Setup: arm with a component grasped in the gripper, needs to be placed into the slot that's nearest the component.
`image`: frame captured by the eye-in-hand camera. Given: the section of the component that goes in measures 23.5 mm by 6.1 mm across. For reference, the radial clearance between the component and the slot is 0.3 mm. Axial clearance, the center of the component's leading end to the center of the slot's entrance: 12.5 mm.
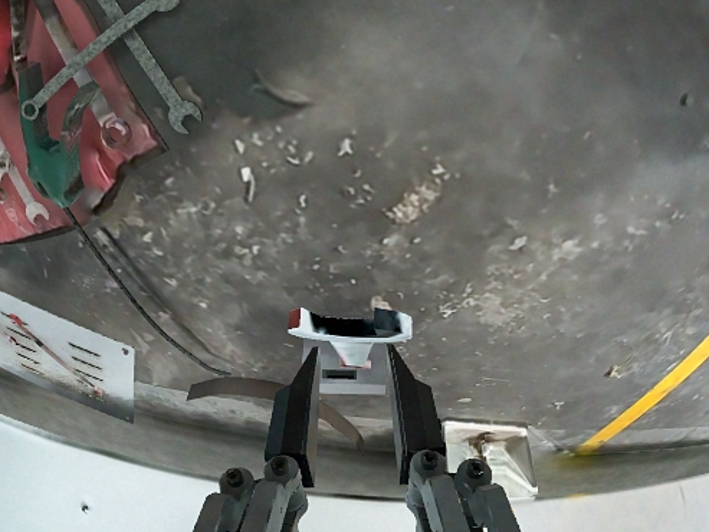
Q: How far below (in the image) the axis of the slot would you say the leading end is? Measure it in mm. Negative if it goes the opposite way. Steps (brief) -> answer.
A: Leading end at [355, 364], slot at [339, 374]
Gap along the axis ≈ 12.5 mm
Pushed straight in, it lands at [356, 368]
Its miss has a component of 5.4 px up in the image
Scale that way ≈ 1.19 px/mm
Offset = 5.4 / 1.19 = 4.5 mm
=> -4.5
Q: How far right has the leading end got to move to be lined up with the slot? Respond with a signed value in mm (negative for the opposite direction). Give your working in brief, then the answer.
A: Leading end at [355, 364], slot at [339, 374]
Gap along the axis ≈ 12.5 mm
Pushed straight in, it lands at [356, 368]
Its miss has a component of 17.0 px right
Scale that way ≈ 1.23 px/mm
Offset = 17.0 / 1.23 = 13.8 mm
=> -13.8
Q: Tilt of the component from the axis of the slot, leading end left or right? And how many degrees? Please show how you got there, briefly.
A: Leading end at [355, 364]
50 mm back along its center line: [354, 361]
If it were straight, that would be at [351, 344]
The difference has a component of 3.1 px right
At about 1.52 px/mm, that's 3.1 / 1.52 = 2.0 mm
Its tail end leans asin(2.0 / 50) = 2° that way, so its leading end points left
=> left, 2°
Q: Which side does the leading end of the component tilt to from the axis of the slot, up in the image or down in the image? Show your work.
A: Leading end at [355, 364]
50 mm back along its center line: [354, 361]
If it were straight, that would be at [351, 344]
The difference has a component of 16.0 px down in the image
At about 1.46 px/mm, that's 16.0 / 1.46 = 11.0 mm
Its tail end leans asin(11.0 / 50) = 13° that way, so its leading end points up in the image
=> up
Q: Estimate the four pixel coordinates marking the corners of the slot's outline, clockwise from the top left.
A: [324, 370], [354, 370], [353, 378], [324, 378]
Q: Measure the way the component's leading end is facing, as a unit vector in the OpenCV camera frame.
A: [0.04, 0.17, 0.98]
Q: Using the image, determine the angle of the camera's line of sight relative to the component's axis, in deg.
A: 3°
